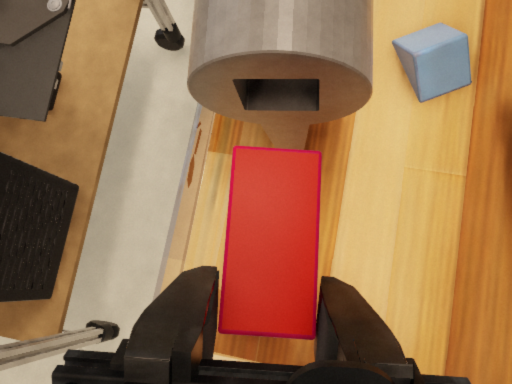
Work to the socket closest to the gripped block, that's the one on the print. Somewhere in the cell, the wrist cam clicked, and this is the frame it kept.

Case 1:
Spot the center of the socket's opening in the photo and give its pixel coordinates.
[278, 96]
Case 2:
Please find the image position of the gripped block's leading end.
[275, 160]
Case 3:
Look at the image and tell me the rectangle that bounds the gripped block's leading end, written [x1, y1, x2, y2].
[232, 144, 322, 174]
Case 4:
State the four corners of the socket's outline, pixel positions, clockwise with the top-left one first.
[231, 79], [319, 78], [319, 110], [244, 110]
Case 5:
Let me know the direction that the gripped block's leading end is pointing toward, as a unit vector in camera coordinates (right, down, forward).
[0.07, -0.97, 0.24]
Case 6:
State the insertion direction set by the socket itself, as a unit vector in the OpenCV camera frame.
[0.06, -0.98, 0.19]
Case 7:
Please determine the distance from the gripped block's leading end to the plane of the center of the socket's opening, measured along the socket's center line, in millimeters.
25.7 mm
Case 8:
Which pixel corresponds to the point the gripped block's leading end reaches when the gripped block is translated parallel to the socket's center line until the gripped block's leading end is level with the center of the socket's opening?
[279, 93]
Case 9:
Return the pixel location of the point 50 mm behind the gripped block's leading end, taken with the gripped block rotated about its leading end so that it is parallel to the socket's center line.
[268, 303]
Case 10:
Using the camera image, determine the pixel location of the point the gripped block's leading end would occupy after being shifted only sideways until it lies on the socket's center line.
[275, 162]
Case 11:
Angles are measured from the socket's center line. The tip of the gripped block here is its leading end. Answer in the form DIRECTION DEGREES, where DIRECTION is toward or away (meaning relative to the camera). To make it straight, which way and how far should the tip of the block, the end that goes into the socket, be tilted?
toward 3.0
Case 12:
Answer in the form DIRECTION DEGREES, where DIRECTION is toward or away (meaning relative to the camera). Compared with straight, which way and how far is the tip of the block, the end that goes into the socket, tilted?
away 3.0
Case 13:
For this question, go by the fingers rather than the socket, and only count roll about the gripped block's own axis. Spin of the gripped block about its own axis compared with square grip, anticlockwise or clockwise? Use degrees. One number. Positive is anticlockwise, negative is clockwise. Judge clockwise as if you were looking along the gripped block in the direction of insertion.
-0.2
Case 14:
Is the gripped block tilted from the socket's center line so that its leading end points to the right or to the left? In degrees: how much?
right, 0.5°
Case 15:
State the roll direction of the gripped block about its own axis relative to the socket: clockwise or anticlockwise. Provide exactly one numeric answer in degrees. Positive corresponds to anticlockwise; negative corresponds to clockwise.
-7.6
